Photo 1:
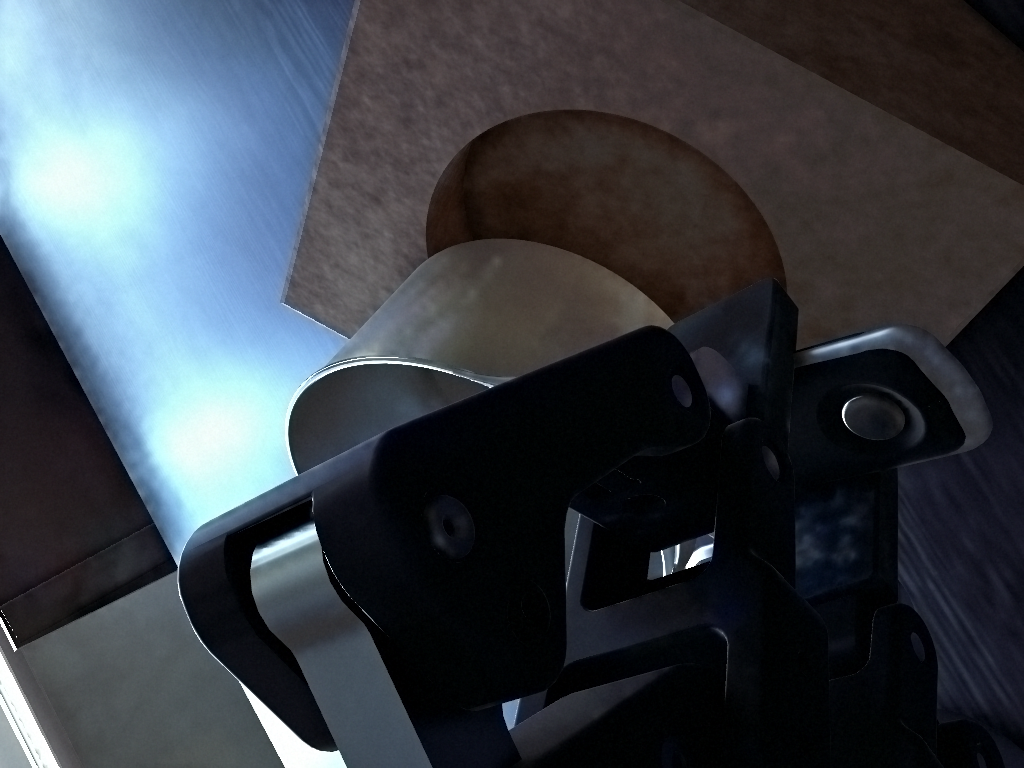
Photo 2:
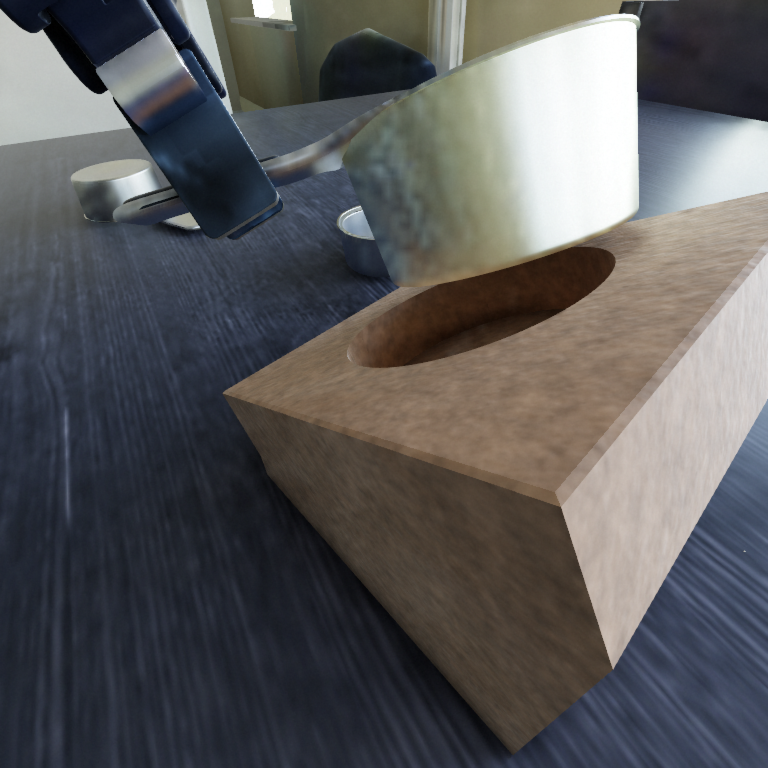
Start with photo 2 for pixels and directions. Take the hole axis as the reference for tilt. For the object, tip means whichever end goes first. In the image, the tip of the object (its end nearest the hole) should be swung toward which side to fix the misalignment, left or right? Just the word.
right

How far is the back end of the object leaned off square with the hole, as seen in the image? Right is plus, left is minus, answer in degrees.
4°

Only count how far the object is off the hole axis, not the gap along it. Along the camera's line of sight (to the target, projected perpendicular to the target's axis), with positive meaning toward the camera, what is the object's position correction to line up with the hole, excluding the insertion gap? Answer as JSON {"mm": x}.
{"mm": 18.2}

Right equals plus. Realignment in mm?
-15.9 mm

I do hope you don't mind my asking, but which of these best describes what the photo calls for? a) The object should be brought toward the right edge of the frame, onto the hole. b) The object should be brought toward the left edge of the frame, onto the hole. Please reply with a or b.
b

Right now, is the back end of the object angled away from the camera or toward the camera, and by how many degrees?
Away from the camera, 3 degrees
